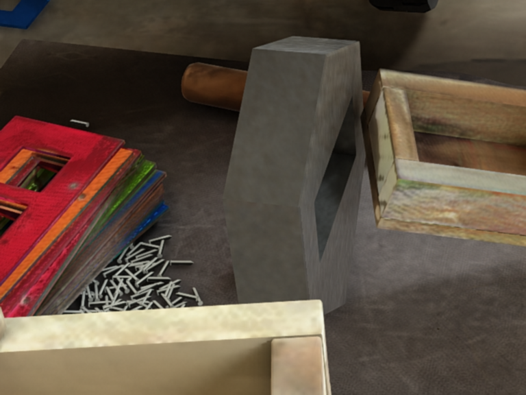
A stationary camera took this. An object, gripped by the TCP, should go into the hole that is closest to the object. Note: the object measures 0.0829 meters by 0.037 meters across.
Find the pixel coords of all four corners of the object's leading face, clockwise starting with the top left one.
(379, 67), (397, 178), (375, 228), (359, 117)
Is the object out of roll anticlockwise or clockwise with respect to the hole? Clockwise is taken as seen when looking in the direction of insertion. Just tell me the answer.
Anticlockwise
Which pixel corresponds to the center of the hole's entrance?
(336, 177)
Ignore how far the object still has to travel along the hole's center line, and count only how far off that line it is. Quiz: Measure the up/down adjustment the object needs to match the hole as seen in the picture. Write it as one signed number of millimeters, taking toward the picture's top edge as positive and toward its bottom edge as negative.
-18 mm
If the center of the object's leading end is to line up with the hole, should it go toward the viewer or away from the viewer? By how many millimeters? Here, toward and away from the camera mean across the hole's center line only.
Unclear from this view: somewhere between 15 mm toward and 4 mm toward. A closer look or another angle would help.
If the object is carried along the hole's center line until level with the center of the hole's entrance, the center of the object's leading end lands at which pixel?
(342, 142)
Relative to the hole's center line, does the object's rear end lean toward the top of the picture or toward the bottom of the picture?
Down
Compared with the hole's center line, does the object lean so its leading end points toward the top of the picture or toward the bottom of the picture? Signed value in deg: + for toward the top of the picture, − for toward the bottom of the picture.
2
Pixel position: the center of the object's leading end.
(377, 146)
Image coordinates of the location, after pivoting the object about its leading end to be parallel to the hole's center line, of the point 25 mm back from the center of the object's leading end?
(425, 150)
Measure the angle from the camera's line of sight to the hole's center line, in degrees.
78
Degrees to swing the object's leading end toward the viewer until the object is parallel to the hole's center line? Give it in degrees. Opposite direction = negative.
-26
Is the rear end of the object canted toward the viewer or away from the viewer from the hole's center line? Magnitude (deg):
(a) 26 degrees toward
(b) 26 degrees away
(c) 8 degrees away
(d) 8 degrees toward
b
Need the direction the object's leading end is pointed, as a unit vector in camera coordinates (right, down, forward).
[-0.97, -0.12, -0.20]
